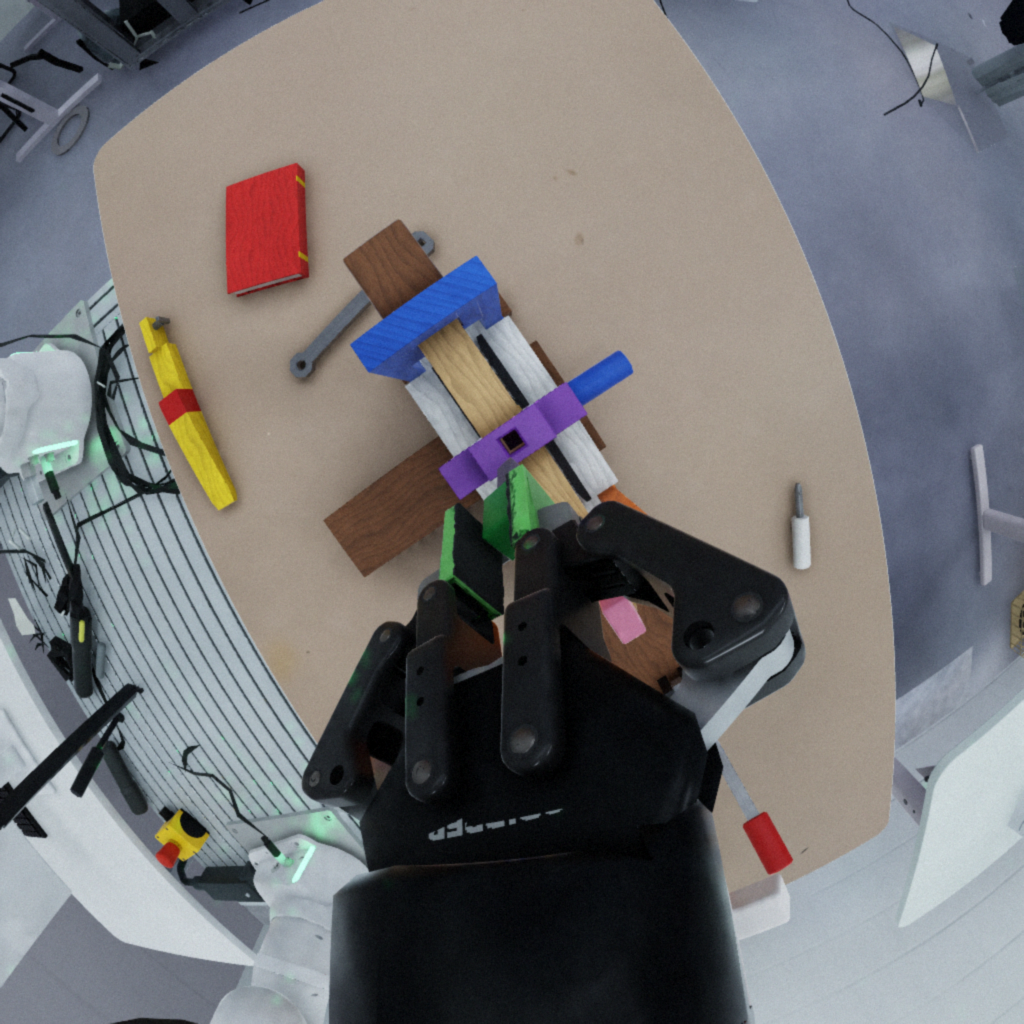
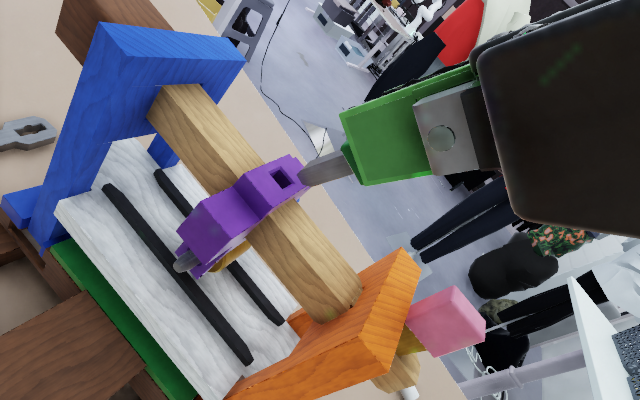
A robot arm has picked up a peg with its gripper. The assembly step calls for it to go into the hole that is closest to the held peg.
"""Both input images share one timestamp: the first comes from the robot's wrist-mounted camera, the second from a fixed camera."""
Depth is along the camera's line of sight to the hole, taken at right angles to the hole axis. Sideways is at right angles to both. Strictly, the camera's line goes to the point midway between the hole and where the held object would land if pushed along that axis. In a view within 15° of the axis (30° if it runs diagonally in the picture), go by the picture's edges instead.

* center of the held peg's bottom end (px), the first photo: [510, 464]
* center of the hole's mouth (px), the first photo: [512, 442]
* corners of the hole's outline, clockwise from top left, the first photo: [497, 439], [515, 427], [526, 445], [509, 457]
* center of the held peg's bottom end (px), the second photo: [302, 176]
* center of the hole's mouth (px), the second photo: [282, 178]
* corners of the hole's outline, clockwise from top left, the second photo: [269, 172], [280, 167], [294, 183], [283, 189]
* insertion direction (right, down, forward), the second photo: [-0.64, 0.55, 0.54]
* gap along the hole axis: 12 mm
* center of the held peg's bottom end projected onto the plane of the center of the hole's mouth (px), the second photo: [285, 193]
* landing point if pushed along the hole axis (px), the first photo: [510, 461]

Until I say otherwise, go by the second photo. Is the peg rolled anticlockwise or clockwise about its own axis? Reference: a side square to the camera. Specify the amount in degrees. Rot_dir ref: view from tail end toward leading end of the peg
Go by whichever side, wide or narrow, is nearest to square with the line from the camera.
anticlockwise, 19 degrees

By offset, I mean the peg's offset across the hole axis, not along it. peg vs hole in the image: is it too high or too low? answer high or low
low

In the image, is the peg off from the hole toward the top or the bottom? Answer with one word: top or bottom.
bottom

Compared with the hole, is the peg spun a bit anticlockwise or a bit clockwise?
anticlockwise

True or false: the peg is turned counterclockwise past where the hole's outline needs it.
True

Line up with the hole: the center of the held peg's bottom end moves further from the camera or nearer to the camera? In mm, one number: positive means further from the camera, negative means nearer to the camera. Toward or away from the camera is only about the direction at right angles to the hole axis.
6

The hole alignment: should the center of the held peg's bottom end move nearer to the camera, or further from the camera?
further

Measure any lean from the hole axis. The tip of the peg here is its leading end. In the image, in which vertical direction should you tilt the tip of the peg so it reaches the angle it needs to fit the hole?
Down

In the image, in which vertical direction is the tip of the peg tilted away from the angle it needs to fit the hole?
Up

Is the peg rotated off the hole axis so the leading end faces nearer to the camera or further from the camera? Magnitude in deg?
further, 14 degrees

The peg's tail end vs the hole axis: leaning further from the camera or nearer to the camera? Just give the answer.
nearer

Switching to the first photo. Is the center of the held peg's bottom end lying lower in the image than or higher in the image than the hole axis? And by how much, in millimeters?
lower, 8 mm

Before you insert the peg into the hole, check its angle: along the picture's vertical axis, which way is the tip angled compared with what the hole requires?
Up

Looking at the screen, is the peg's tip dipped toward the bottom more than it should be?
No
